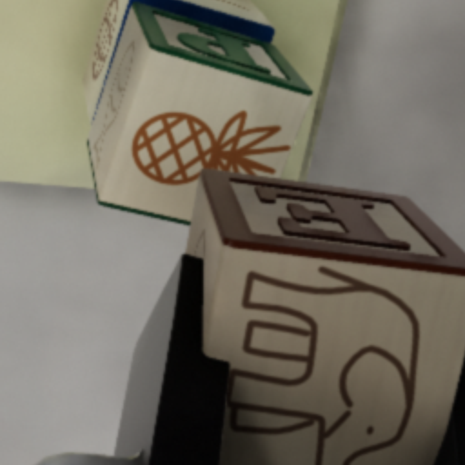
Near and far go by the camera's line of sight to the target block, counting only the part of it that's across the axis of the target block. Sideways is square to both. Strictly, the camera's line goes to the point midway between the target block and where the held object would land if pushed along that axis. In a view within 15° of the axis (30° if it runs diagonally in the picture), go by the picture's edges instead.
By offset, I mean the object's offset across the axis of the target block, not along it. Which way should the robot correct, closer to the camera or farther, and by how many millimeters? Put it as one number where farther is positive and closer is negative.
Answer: -6.7 mm
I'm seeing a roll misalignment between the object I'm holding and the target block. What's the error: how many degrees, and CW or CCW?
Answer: 9° CCW
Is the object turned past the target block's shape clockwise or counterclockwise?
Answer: counterclockwise
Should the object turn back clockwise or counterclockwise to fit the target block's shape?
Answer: clockwise
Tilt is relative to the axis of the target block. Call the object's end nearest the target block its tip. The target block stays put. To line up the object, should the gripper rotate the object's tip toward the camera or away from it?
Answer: Rotate the tip 10° toward the camera.
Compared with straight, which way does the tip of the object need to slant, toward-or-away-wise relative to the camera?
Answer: Toward the camera
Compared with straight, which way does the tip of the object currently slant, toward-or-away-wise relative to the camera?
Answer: Away from the camera
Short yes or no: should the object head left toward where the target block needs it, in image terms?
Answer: Yes
